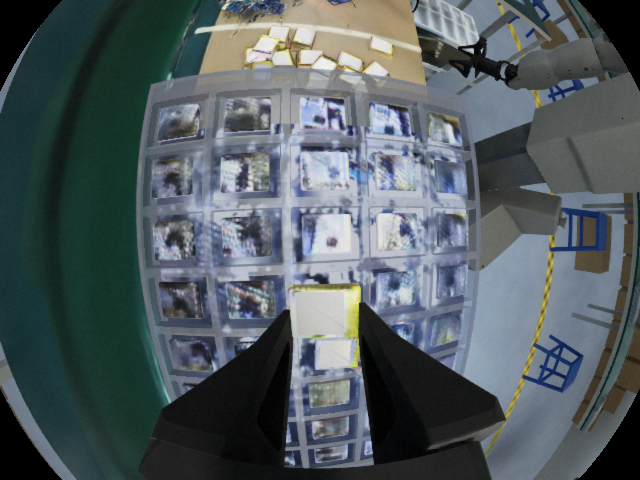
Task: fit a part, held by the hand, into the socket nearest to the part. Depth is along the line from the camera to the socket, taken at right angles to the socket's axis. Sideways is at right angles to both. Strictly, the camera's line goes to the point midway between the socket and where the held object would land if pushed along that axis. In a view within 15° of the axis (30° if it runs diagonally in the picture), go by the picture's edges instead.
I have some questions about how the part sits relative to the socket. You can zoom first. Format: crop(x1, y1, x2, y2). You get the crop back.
crop(240, 190, 410, 360)
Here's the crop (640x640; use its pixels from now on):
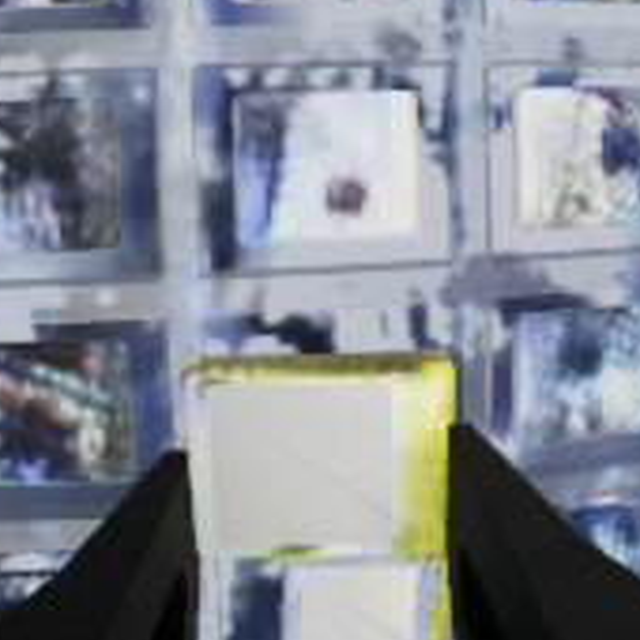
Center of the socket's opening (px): [337, 409]
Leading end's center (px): [318, 450]
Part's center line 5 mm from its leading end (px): [318, 467]
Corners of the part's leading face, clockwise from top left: [183, 353], [449, 347], [445, 535], [197, 540]
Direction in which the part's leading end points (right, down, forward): [0.02, -0.14, 0.99]
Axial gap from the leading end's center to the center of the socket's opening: 46 mm
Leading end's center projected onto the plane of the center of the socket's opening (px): [274, 362]
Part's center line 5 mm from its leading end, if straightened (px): [325, 463]

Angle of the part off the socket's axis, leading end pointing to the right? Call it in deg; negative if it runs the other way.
11

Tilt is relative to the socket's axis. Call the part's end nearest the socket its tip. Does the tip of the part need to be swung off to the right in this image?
No.

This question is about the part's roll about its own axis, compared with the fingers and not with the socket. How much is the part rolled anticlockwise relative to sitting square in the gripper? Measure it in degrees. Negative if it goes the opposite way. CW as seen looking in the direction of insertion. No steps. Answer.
-1

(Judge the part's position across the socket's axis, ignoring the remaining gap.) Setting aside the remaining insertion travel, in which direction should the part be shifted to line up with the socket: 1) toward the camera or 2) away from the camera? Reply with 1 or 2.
2

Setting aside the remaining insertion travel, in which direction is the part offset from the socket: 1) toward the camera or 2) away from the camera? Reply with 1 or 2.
1

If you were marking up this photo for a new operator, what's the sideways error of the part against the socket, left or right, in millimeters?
Left, 5 mm

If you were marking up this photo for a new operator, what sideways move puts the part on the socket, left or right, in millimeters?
Right, 5 mm
